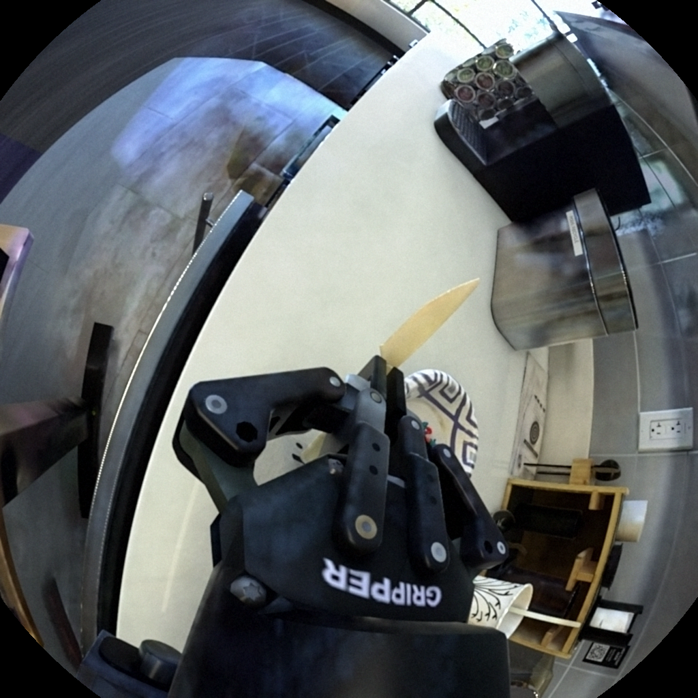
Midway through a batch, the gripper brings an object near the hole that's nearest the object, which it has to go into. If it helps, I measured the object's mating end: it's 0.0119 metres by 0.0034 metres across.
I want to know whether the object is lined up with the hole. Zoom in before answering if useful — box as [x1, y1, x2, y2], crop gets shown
[240, 420, 340, 520]
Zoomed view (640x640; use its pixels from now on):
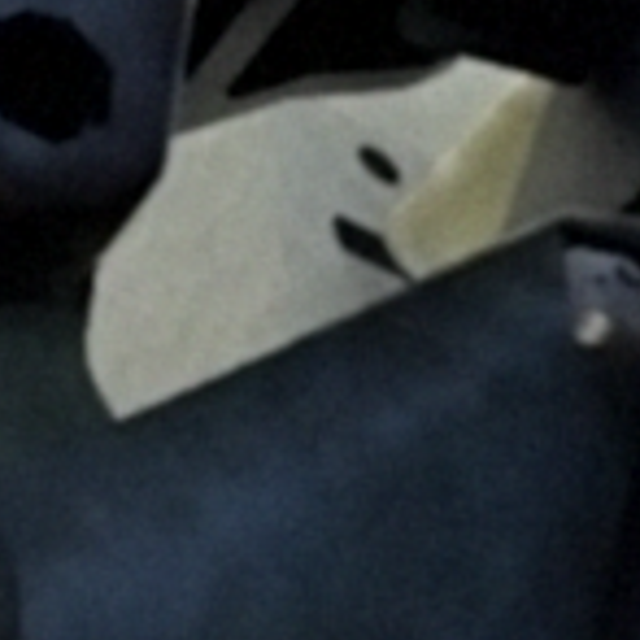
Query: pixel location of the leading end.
[419, 276]
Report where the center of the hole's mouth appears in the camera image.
[390, 256]
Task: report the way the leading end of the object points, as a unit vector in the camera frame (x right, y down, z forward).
[-0.61, 0.76, 0.22]
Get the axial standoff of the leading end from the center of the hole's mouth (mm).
3 mm
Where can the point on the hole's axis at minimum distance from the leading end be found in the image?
[406, 239]
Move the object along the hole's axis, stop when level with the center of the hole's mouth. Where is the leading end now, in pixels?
[403, 292]
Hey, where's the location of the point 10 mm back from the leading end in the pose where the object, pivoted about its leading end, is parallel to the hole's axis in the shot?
[480, 213]
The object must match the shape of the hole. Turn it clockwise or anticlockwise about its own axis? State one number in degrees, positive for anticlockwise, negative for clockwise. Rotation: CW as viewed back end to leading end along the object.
19
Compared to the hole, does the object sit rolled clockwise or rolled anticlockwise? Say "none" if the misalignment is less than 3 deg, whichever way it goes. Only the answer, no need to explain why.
clockwise
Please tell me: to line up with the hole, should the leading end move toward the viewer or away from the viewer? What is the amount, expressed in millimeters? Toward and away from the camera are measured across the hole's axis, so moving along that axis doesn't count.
away, 4 mm
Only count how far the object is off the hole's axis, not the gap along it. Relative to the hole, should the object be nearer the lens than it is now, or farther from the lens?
Farther
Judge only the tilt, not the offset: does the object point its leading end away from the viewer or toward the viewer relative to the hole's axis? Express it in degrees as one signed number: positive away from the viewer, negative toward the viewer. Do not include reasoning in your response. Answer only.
5
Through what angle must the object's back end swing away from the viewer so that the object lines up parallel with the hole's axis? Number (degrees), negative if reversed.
5
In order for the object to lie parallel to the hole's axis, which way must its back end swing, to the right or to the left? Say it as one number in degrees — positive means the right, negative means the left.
1
